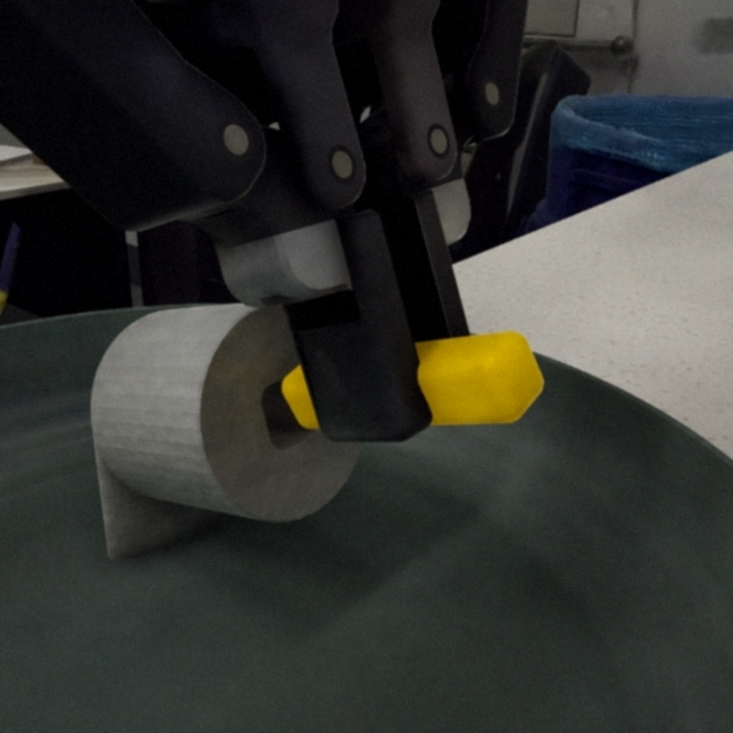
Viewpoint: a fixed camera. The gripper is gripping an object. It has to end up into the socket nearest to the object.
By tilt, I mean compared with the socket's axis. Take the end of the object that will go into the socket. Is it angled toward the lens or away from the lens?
Away from the lens

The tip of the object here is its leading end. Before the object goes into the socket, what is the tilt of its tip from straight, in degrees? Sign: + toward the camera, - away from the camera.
-2°

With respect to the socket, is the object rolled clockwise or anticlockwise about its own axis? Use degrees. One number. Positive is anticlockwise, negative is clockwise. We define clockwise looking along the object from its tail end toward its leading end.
+14

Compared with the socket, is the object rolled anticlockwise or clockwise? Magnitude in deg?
14° anticlockwise

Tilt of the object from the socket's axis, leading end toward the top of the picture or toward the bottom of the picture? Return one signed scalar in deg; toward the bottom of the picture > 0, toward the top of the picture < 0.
+4

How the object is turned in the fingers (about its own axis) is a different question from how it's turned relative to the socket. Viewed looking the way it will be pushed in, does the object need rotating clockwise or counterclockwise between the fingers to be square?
clockwise

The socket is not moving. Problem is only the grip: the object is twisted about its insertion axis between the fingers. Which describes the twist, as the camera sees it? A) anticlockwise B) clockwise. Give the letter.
A

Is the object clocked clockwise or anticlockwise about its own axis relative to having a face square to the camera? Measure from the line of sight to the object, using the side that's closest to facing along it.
anticlockwise

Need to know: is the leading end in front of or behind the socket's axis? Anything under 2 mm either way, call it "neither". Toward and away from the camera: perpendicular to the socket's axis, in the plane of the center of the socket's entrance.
in front

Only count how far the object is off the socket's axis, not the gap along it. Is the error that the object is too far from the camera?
No
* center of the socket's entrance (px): (291, 410)
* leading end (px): (304, 392)
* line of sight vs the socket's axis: 41°
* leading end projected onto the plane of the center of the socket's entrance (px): (279, 391)
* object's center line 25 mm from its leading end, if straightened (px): (397, 395)
